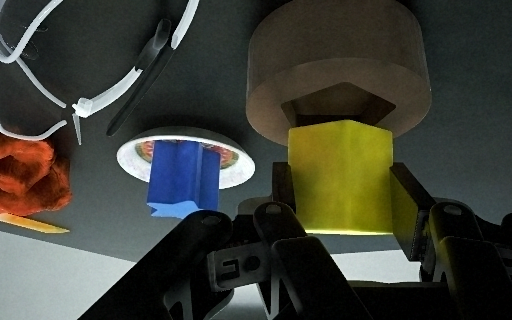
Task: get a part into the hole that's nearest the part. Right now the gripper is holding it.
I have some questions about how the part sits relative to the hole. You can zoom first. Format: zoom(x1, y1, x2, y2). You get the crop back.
zoom(210, 20, 460, 270)
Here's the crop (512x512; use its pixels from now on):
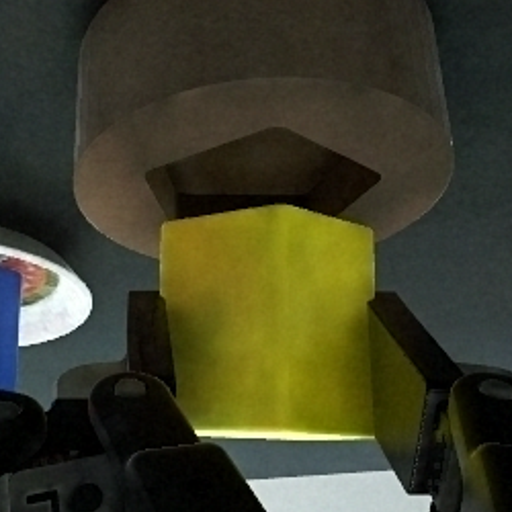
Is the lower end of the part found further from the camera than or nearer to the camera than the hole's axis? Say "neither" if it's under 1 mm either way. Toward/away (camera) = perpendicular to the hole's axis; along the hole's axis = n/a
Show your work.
Leading end at (261, 234), hole at (256, 194)
Gap along the axis ≈ 7.8 mm
Pushed straight in, it lands at (259, 199)
Its miss has a component of 5.8 px further from the camera
Scale that way ≈ 2.43 px/mm
Offset = 5.8 / 2.43 = 2.4 mm
Answer: Further
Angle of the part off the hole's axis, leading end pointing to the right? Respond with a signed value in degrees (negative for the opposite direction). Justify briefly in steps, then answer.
Leading end at (261, 234)
30 mm back along its center line: (261, 385)
If it were straight, that would be at (269, 378)
The difference has a component of 8.0 px to the left
At about 5.41 px/mm, that's 8.0 / 5.41 = 1.5 mm
Its tail end leans asin(1.5 / 30) = 3° that way, so its leading end points to the right
Answer: 3
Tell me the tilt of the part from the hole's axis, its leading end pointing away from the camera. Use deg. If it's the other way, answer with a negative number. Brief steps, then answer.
If it were straight, the part would be seen about 63° from end-on
It's seen about 75° from end-on
Its tail end leans 75 - 63 = 12° further from the camera, so its leading end points nearer to the camera
Answer: -12
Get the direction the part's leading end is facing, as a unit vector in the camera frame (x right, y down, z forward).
[0.04, -0.98, 0.20]
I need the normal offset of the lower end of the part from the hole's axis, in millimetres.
2.4
